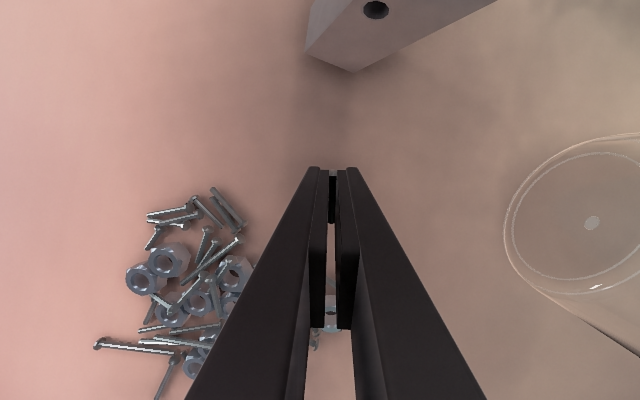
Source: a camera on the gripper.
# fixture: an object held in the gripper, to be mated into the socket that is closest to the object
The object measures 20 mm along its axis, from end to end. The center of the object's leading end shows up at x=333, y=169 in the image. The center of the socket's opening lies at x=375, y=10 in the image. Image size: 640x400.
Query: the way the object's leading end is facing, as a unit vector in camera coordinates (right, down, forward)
[0.01, -0.92, -0.39]
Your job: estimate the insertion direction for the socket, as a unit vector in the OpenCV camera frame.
[0.18, -0.96, -0.22]
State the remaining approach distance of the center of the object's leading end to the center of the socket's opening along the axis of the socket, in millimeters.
43.3 mm
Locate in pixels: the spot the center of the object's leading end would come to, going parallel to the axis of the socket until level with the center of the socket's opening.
x=362, y=21
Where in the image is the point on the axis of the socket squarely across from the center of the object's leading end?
x=342, y=172
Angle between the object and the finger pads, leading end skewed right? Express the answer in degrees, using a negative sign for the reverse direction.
0
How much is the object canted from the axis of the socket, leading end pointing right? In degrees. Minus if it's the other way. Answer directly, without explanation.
-9
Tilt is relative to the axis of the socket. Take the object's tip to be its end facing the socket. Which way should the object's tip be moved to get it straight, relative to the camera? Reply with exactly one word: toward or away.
away
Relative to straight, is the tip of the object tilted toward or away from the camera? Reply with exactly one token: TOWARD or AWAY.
TOWARD
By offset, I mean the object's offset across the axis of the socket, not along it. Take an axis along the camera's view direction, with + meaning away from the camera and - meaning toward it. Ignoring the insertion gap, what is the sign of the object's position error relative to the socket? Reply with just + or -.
+
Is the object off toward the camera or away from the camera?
away from the camera
